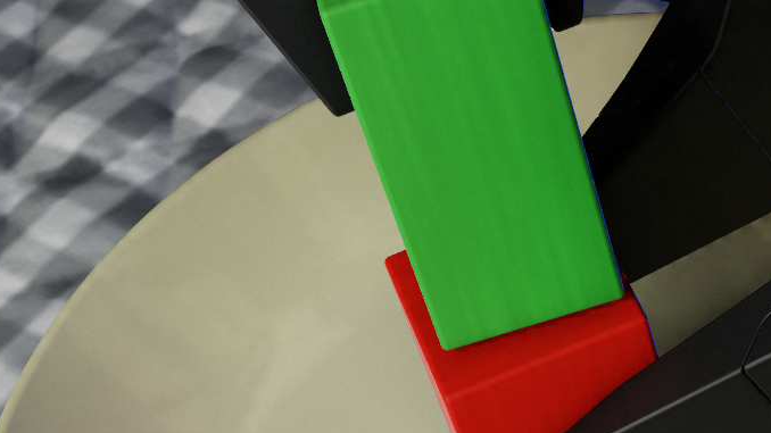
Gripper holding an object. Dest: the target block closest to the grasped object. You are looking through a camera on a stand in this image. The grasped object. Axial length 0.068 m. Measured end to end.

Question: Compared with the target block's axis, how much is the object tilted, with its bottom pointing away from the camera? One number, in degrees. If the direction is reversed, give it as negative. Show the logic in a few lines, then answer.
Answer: If it were straight, the object would be seen about 44° from end-on
It's seen about 44° from end-on
Its tail end leans 44 - 44 = 0°
Answer: 0
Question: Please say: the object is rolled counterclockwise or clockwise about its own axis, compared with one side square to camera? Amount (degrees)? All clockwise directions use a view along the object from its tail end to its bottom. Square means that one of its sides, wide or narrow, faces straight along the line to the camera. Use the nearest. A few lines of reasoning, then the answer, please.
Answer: Across its bottom, its midline runs from (426, 287) to (604, 233)
Square to the camera, that would run from (427, 288) to (604, 231)
So it's rolled about 1° clockwise
Answer: clockwise, 1°
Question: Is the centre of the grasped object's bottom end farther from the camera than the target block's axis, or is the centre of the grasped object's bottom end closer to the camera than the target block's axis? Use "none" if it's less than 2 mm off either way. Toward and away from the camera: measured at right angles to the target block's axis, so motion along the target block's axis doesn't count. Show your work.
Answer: Bottom at (515, 260), target block at (511, 284)
Gap along the axis ≈ 1.2 mm
Pushed straight on, it lands at (517, 265)
Its miss has a component of 16.8 px farther from the camera
Scale that way ≈ 4.84 px/mm
Offset = 16.8 / 4.84 = 3.5 mm
Answer: farther
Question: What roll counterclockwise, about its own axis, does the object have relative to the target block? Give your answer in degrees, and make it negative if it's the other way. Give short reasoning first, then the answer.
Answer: Across its bottom, its midline runs from (426, 287) to (604, 233)
Matched to the target block, that would run from (429, 295) to (601, 225)
So it's rolled about 7° clockwise
Answer: -7
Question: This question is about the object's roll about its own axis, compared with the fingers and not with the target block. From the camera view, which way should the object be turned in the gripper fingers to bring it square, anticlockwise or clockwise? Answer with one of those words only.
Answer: anticlockwise
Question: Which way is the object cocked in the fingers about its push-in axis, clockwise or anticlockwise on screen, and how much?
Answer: clockwise, 6°
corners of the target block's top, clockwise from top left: (380, 254), (574, 177), (649, 316), (443, 399)
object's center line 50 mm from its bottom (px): (437, 15)
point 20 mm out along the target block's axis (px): (481, 193)
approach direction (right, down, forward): [0.25, 0.67, 0.70]
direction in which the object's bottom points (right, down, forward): [0.26, 0.67, 0.70]
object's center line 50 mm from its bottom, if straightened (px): (439, 15)
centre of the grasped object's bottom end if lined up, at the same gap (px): (509, 279)
